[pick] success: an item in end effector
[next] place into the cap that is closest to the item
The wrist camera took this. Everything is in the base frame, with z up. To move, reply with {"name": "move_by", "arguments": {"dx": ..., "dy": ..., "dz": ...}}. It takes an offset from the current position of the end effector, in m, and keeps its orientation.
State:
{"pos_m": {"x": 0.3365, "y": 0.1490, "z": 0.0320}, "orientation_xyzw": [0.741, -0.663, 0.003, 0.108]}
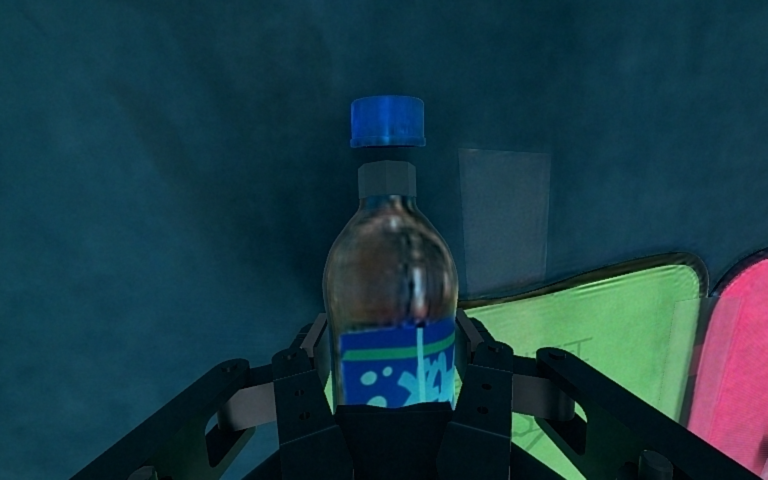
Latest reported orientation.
[0.741, -0.663, 0.003, 0.108]
